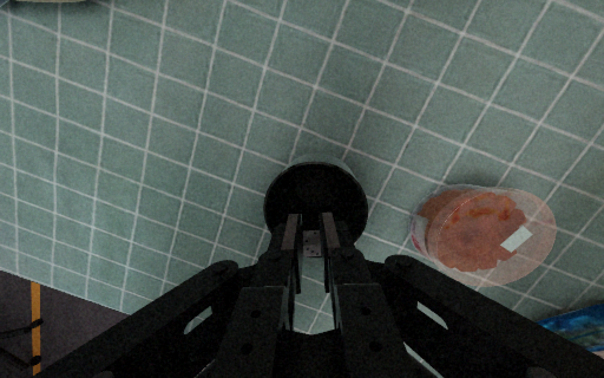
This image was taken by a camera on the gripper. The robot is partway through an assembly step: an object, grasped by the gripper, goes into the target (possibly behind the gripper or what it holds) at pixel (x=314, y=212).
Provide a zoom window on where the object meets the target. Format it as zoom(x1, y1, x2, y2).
zoom(240, 140, 440, 340)
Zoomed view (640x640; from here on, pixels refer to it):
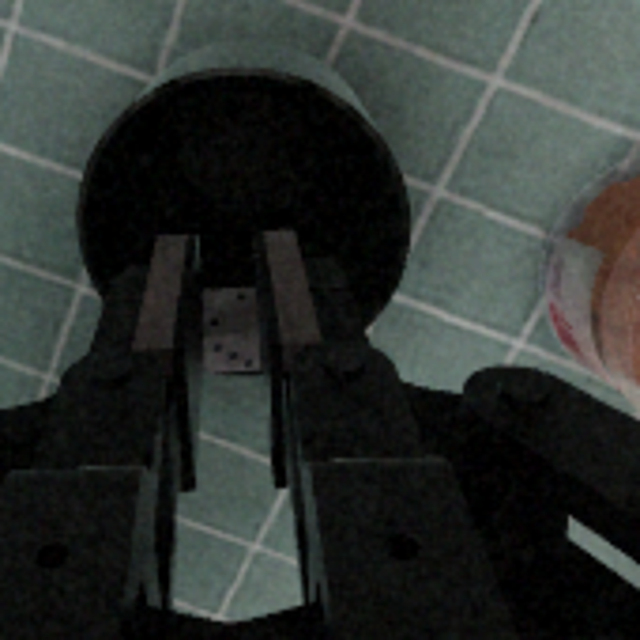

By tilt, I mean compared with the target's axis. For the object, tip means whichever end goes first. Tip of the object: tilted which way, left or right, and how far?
7.4° to the left

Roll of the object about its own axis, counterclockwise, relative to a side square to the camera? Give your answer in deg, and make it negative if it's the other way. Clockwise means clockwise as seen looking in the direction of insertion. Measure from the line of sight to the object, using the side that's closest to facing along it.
4.9

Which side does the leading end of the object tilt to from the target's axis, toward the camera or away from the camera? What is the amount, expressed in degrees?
toward, 21.0°

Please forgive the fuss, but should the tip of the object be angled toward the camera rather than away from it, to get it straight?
No

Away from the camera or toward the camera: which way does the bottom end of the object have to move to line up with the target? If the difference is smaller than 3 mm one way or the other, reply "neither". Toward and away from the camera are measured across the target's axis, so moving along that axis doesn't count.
neither

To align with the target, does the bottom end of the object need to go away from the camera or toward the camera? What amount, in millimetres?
away, 0.2 mm

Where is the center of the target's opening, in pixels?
(240, 231)

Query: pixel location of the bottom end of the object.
(230, 304)

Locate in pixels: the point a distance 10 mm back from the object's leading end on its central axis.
(232, 349)

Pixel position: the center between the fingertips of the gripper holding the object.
(229, 303)

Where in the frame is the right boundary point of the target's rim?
(401, 252)

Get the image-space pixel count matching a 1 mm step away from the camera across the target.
4.0

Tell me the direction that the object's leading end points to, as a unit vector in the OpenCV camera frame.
[0.00, -0.64, 0.77]

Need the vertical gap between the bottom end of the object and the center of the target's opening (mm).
33.7 mm

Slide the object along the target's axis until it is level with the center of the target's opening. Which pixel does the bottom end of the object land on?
(239, 231)
